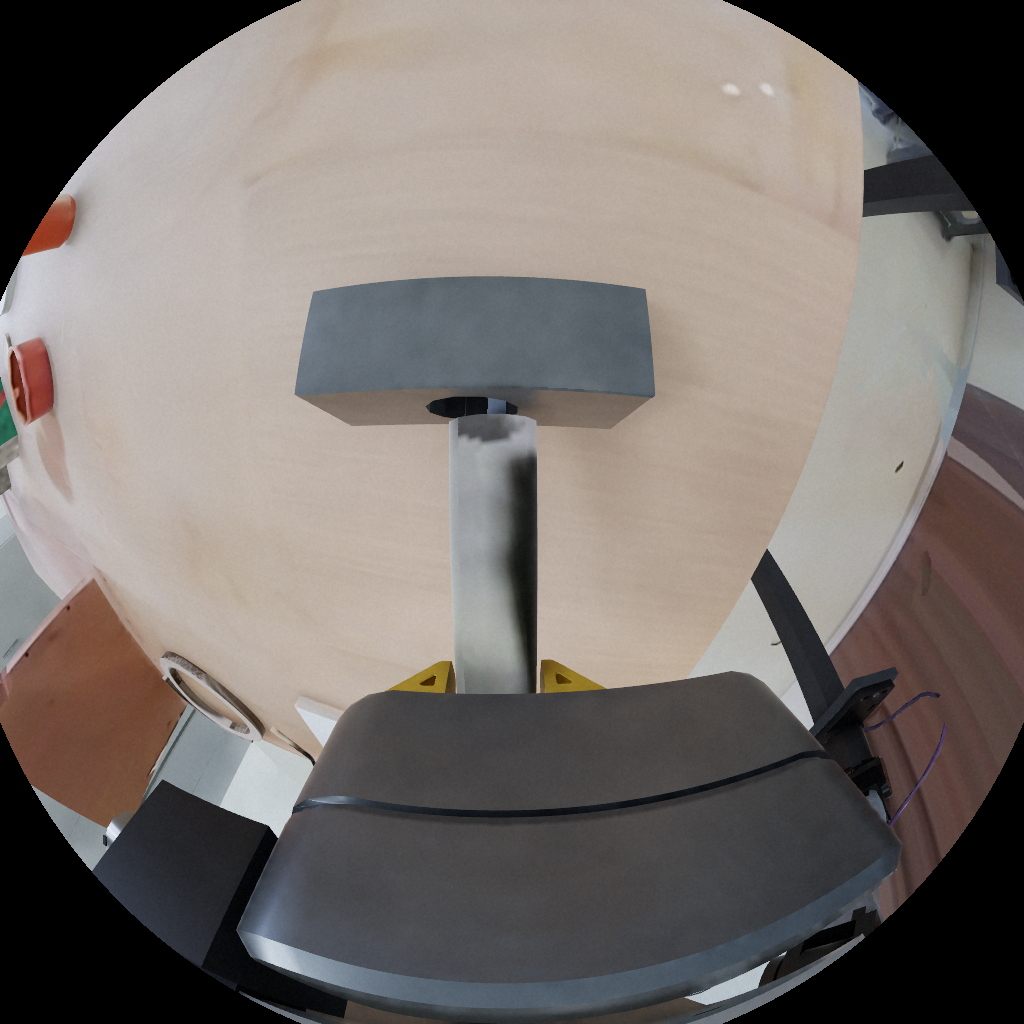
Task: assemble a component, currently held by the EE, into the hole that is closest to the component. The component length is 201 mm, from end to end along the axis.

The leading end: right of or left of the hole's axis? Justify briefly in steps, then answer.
Leading end at (493,422), hole at (472,409)
Gap along the axis ≈ 4.1 mm
Pushed straight in, it lands at (493,409)
Its miss has a component of 21.1 px right
Scale that way ≈ 3.23 px/mm
Offset = 21.1 / 3.23 = 6.5 mm
Answer: right
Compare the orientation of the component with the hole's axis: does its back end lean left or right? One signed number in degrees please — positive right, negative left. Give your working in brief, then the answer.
Leading end at (493,422)
50 mm back along its center line: (491,584)
If it were straight, that would be at (489,585)
The difference has a component of 2.6 px right
At about 3.25 px/mm, that's 2.6 / 3.25 = 0.8 mm
Its back end leans asin(0.8 / 50) = 1° that way, so its leading end points left
Answer: 1
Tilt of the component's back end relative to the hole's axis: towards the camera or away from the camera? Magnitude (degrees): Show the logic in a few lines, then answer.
Leading end at (493,422)
50 mm back along its center line: (491,584)
If it were straight, that would be at (489,585)
The difference has a component of 1.1 px away from the camera
At about 0.64 px/mm, that's 1.1 / 0.64 = 1.7 mm
Its back end leans asin(1.7 / 50) = 2° that way, so its leading end points towards the camera
Answer: away, 2 deg
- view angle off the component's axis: 79 deg
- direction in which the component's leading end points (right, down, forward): [0.01, -1.00, -0.04]
